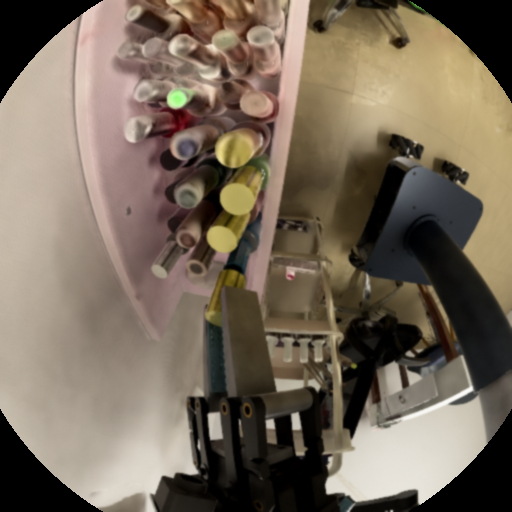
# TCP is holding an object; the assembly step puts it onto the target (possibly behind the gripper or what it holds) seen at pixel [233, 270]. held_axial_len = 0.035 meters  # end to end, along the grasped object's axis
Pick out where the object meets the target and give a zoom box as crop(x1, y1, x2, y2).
crop(170, 250, 270, 350)
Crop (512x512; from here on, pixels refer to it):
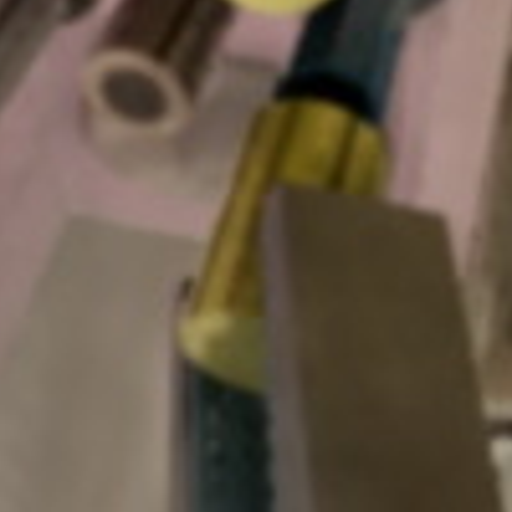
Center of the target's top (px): (327, 106)
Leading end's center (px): (316, 149)
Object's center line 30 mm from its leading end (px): (266, 324)
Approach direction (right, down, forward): [0.13, -0.62, 0.77]
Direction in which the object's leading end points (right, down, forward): [0.13, -0.66, 0.73]
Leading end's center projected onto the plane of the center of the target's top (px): (321, 131)

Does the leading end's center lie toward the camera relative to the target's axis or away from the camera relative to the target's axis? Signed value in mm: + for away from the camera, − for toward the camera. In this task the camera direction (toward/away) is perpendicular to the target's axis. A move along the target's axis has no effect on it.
5.3

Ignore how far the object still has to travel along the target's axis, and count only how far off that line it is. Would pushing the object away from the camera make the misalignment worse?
Yes

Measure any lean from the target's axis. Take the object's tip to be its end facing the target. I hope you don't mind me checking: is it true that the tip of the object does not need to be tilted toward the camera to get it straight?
Yes

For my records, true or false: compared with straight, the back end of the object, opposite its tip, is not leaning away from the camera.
False
